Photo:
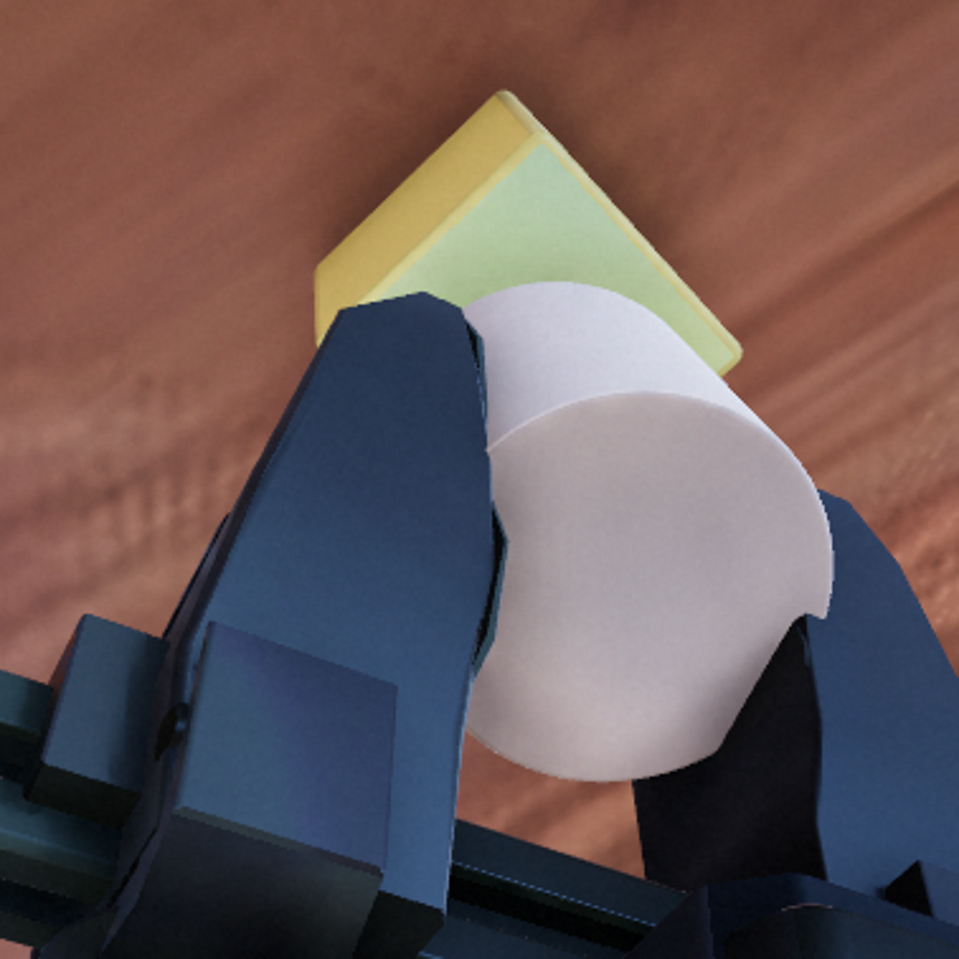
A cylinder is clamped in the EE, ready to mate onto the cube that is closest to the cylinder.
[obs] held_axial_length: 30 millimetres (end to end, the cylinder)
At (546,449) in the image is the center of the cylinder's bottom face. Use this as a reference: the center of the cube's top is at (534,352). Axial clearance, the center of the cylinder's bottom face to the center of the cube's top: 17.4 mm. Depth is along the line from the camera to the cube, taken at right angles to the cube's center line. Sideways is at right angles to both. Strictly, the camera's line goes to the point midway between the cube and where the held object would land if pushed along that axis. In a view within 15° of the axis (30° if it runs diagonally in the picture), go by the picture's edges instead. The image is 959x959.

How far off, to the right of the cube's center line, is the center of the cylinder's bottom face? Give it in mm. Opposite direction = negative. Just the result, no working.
-2.6

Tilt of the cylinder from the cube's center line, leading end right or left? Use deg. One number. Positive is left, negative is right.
2

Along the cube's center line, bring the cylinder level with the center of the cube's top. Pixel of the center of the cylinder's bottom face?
(519,388)

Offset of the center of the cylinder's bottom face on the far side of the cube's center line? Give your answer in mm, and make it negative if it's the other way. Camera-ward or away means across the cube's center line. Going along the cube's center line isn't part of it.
2.6

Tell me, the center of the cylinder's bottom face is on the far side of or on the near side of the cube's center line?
far side

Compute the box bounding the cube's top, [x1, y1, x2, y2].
[307, 122, 752, 558]

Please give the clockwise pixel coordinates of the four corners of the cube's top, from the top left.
(307,347), (543,122), (752,356), (526,558)

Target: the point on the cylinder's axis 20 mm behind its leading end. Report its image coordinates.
(596,539)

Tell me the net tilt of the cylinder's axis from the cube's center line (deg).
2 deg
